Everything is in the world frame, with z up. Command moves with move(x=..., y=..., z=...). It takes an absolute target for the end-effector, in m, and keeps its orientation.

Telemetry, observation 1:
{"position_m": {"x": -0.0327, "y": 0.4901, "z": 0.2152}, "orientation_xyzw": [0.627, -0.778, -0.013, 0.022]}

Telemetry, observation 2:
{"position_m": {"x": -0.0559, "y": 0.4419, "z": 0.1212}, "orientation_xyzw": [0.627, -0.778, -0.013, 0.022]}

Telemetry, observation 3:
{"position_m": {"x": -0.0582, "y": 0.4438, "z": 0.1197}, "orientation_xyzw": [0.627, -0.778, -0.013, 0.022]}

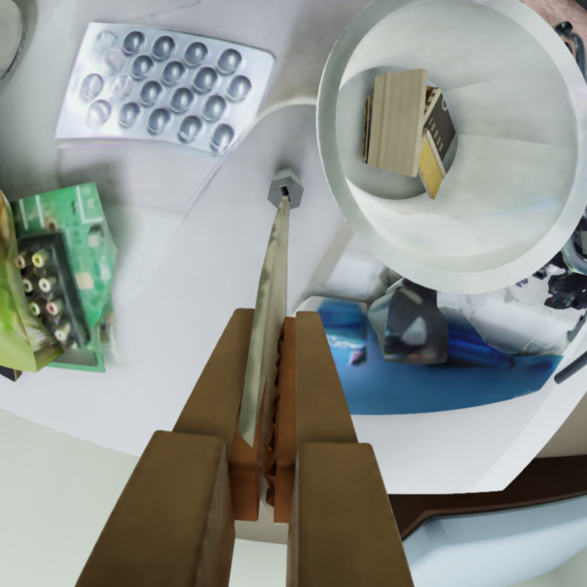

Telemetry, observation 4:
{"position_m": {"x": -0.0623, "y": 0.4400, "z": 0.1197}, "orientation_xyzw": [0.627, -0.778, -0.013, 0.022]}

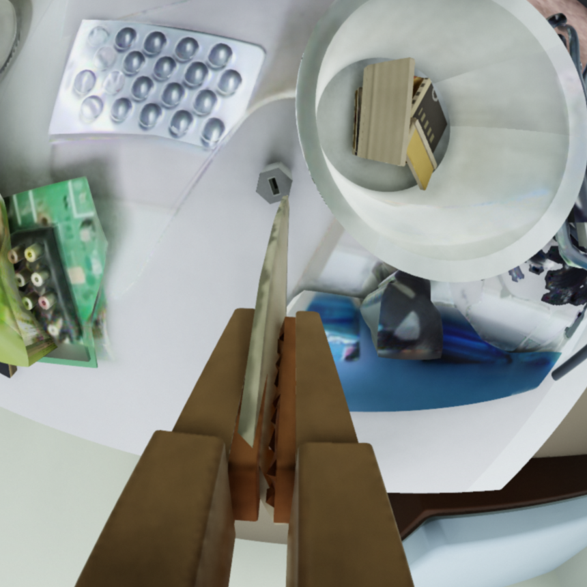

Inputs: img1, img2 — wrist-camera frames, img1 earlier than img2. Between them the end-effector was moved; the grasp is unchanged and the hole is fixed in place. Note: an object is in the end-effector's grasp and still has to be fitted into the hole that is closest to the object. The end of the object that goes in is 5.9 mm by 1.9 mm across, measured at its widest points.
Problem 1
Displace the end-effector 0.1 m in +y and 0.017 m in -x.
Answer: move(x=-0.0793, y=0.5400, z=0.1197)

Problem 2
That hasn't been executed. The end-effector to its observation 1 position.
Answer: move(x=-0.0327, y=0.4901, z=0.2152)
